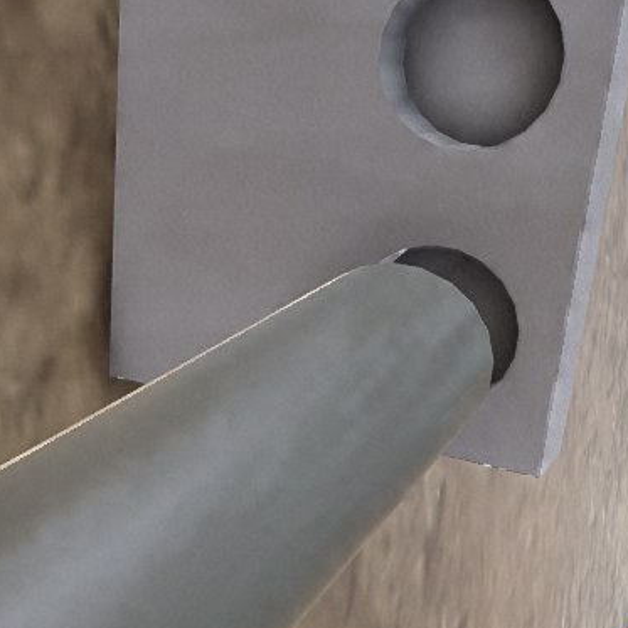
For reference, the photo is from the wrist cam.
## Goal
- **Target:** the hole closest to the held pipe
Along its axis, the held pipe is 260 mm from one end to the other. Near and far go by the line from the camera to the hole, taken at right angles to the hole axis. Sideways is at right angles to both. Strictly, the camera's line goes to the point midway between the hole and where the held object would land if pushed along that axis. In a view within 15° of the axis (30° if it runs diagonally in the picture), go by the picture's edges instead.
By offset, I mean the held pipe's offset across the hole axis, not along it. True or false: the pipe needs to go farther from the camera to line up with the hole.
True

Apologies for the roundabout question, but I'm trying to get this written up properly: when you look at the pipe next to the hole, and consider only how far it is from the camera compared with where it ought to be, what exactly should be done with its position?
Move it farther from the camera

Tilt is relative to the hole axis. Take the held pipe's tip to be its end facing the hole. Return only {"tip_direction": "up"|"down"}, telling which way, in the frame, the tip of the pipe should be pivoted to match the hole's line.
{"tip_direction": "down"}
